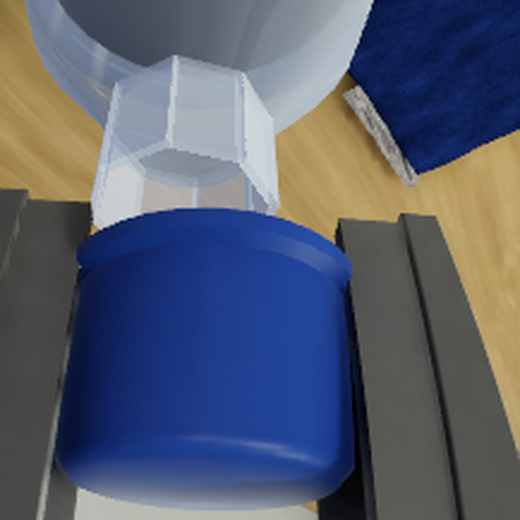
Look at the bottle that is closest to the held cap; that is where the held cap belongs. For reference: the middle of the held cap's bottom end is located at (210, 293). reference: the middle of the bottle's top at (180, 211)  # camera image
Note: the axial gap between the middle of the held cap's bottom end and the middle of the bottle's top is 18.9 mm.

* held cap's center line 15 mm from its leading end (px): (205, 417)
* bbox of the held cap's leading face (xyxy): [65, 207, 355, 351]
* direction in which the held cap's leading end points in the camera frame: [0.05, -0.86, 0.51]
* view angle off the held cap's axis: 62 deg
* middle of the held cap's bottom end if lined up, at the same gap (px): (173, 323)
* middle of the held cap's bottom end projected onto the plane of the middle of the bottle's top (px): (213, 178)
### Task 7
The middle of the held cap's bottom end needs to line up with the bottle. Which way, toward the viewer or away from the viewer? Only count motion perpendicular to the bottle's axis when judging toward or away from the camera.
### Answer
away
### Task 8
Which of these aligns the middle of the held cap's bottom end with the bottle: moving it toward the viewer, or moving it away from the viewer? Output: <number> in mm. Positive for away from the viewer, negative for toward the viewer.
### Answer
7.0
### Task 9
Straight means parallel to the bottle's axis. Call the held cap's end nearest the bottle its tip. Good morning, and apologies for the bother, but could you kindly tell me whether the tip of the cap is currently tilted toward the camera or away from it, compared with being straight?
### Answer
Toward
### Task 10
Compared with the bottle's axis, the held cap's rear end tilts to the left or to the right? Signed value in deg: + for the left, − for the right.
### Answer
0
